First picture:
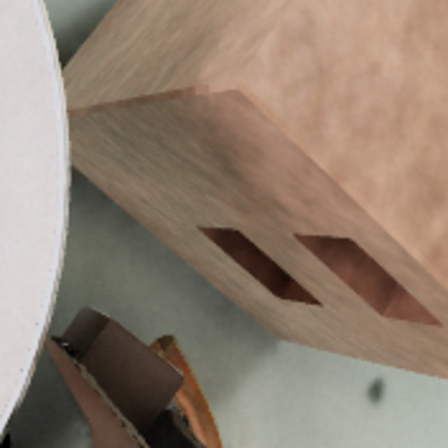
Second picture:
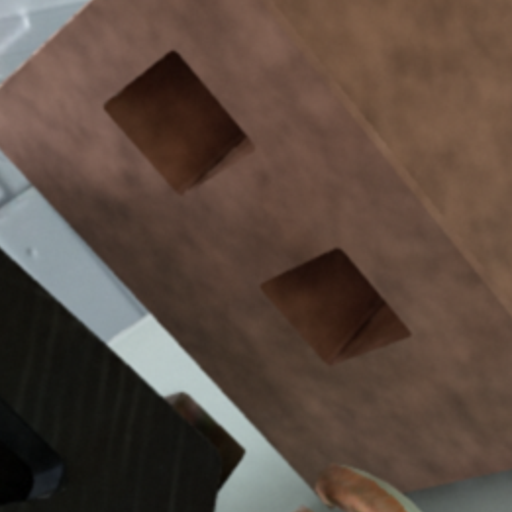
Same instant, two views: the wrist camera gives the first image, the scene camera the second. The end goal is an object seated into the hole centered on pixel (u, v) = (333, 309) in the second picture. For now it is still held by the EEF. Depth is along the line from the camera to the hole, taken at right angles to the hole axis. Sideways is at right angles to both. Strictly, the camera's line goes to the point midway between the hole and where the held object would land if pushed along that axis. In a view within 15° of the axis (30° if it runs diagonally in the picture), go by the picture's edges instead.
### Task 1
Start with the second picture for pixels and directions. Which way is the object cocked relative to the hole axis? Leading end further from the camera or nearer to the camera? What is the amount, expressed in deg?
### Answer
Nearer, 1°
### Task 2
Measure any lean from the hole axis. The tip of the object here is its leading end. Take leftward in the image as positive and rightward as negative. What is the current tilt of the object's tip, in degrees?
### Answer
4°
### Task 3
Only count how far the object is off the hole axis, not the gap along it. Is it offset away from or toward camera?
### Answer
Away
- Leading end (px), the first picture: [136, 339]
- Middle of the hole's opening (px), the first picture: [259, 266]
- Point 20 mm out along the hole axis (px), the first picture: [165, 403]
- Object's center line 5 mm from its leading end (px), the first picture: [110, 374]
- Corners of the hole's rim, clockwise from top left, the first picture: [194, 225], [237, 229], [325, 306], [278, 298]
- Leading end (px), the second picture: [186, 427]
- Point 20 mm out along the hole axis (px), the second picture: [209, 447]
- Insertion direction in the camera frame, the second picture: [0.47, -0.66, 0.58]
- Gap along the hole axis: 16 mm
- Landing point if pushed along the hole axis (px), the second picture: [285, 321]
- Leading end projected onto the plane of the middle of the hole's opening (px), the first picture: [215, 225]
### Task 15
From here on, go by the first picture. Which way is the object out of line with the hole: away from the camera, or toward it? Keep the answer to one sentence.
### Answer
It is out of line toward the camera.
